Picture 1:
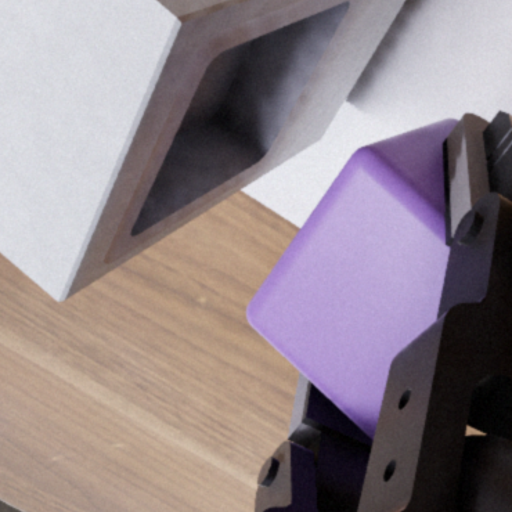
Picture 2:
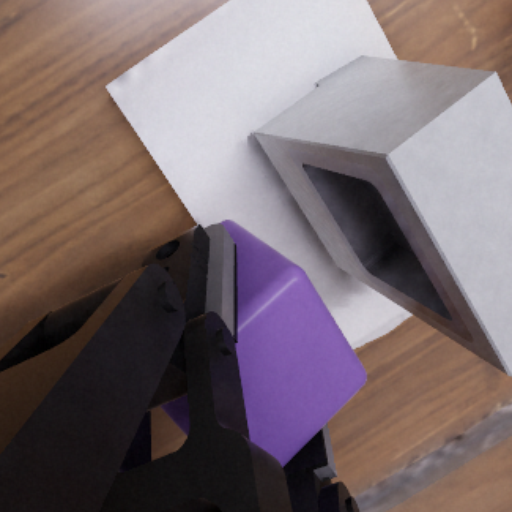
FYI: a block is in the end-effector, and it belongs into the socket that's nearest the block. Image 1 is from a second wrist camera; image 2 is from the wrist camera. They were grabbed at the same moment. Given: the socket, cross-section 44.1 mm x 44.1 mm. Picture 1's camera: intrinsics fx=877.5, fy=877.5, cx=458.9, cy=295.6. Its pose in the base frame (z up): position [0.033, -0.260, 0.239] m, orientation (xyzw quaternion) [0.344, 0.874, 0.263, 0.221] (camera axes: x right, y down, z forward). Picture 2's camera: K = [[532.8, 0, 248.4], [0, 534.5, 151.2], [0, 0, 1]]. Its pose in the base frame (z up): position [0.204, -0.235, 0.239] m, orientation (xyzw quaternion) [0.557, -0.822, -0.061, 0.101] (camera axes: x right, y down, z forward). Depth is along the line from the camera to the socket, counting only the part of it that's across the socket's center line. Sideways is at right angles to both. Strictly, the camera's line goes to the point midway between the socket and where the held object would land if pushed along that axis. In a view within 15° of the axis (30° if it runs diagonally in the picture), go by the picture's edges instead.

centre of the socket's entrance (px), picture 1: (243, 116)
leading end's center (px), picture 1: (349, 208)
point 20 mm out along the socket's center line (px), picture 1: (325, 187)
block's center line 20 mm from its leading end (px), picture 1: (427, 280)
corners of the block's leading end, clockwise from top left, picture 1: (355, 142), (451, 111), (344, 255), (235, 315)
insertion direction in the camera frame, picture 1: [-0.76, -0.65, -0.01]
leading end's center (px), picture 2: (296, 290)
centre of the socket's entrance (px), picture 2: (369, 234)
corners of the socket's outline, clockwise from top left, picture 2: (299, 162), (373, 182), (456, 324), (366, 271)
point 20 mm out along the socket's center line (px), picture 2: (314, 279)
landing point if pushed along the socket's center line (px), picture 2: (368, 233)
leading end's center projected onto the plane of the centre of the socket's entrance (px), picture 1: (244, 117)

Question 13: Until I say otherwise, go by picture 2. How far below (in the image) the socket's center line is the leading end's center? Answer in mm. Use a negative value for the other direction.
-1

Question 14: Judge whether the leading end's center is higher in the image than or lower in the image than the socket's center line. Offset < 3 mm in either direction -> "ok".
ok

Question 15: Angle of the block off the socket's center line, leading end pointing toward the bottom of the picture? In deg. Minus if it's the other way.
-3

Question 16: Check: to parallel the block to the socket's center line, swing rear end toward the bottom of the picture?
no

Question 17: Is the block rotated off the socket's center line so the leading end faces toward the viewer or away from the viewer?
away

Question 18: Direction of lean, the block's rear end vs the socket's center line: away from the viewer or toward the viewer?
toward

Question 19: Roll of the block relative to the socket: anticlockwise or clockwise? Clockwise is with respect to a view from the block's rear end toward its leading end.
clockwise

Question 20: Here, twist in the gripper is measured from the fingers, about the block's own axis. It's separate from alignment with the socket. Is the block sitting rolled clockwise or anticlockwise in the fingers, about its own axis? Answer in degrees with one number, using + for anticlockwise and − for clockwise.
-1
